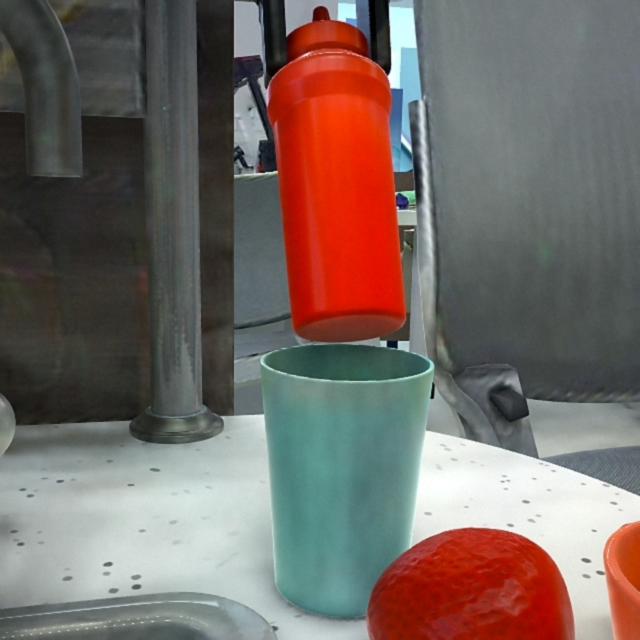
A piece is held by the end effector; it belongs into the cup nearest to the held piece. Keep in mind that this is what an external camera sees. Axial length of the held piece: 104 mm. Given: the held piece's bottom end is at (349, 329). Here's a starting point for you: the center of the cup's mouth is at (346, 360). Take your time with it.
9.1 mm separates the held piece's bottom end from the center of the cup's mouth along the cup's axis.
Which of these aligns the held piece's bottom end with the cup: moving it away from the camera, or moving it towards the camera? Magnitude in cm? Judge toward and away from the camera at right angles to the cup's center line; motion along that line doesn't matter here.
away, 0.2 cm
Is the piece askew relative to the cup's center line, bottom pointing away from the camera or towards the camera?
towards
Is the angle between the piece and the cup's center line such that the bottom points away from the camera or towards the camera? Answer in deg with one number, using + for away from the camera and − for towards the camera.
-25.1
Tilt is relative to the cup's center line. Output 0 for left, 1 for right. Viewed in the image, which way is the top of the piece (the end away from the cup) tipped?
0
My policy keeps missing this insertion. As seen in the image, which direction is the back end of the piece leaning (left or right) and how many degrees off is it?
Left, 6.5 degrees
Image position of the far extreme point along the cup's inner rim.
(347, 344)
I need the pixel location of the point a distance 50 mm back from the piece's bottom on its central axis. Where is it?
(334, 165)
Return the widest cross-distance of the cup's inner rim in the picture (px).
165 px
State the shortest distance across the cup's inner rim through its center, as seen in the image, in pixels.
36 px
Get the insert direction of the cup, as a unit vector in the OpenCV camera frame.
[-0.02, 0.99, 0.16]
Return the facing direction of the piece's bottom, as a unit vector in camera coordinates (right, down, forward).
[0.08, 0.96, -0.28]
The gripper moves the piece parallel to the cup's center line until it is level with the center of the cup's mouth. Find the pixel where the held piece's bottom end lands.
(348, 362)
